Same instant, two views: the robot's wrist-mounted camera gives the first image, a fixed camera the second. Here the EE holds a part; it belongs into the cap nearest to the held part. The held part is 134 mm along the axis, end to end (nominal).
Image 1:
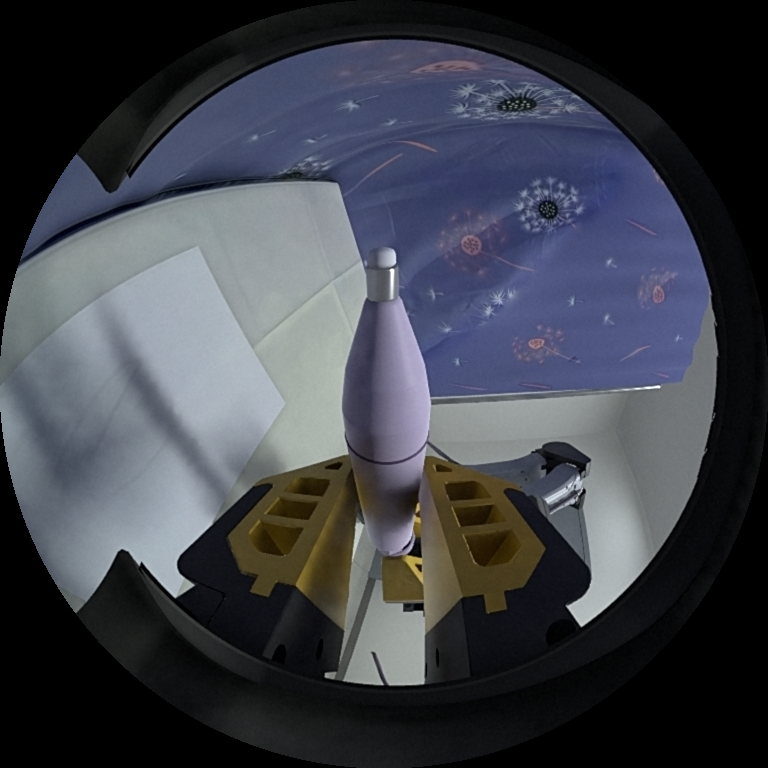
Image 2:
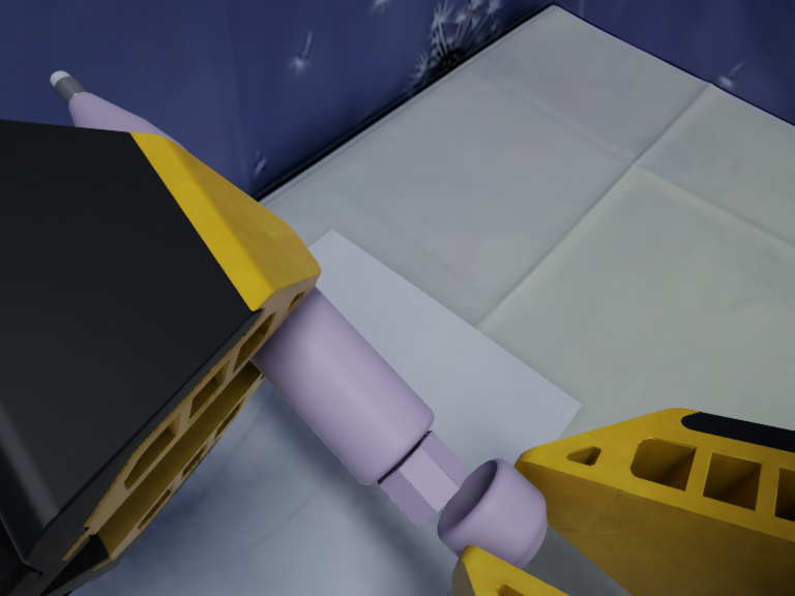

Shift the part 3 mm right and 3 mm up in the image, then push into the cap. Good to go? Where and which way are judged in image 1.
No. Swing the part's tail end 5° down in the image, pivoting on its leading end. Then make that move, and push it straight in.
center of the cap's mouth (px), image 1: [395, 536]
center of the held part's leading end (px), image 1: [390, 540]
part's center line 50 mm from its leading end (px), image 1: [388, 499]
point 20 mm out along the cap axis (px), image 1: [395, 526]
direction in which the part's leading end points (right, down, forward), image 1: [0.03, 0.79, 0.61]
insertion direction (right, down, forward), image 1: [0.03, 0.73, 0.68]
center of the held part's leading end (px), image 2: [441, 496]
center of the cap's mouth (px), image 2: [468, 494]
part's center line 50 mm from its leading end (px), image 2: [285, 326]
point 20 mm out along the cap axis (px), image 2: [398, 429]
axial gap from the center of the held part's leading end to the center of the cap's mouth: 4 mm
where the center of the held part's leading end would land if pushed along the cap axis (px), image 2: [454, 509]
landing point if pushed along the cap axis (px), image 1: [390, 541]
